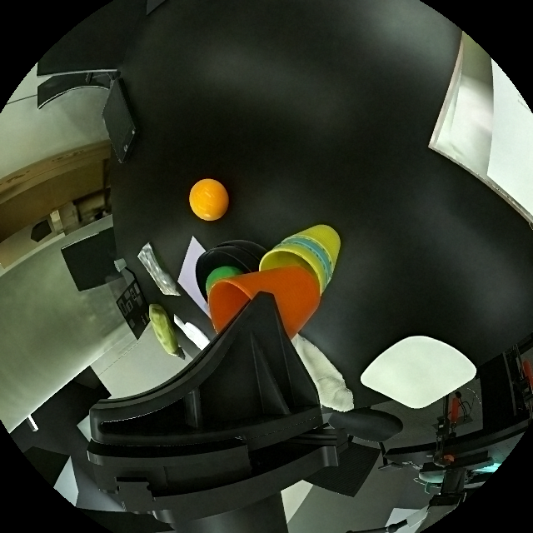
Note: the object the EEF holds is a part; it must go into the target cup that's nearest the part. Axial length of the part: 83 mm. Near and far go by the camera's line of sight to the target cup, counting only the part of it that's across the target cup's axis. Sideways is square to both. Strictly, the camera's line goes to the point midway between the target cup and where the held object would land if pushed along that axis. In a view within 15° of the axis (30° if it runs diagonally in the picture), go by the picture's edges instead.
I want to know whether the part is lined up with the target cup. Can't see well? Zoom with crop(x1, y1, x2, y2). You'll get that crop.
crop(210, 170, 390, 350)
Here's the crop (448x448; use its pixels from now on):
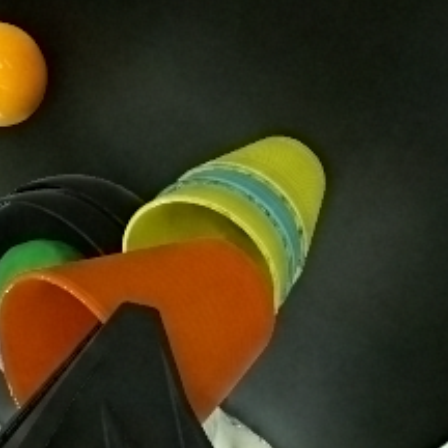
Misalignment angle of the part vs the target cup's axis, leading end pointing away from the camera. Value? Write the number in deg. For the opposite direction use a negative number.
+3
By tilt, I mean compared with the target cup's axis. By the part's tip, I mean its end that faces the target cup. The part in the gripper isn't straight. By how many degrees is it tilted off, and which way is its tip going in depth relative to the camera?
3°, tip away from the camera
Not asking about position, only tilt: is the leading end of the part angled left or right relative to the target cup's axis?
right
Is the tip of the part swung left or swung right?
It's swung right.
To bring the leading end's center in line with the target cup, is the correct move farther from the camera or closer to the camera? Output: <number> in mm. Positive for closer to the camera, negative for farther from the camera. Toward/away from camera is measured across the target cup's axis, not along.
-10
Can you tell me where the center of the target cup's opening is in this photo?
[195, 277]
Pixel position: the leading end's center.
[219, 300]
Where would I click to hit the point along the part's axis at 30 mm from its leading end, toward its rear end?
[173, 328]
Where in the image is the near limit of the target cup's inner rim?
[237, 224]
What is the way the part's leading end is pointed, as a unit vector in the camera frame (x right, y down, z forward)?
[0.68, -0.27, 0.69]
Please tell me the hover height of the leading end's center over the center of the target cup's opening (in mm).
12 mm
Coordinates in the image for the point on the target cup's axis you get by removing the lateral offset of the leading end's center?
[183, 291]
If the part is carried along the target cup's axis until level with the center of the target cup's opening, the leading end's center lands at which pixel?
[230, 285]
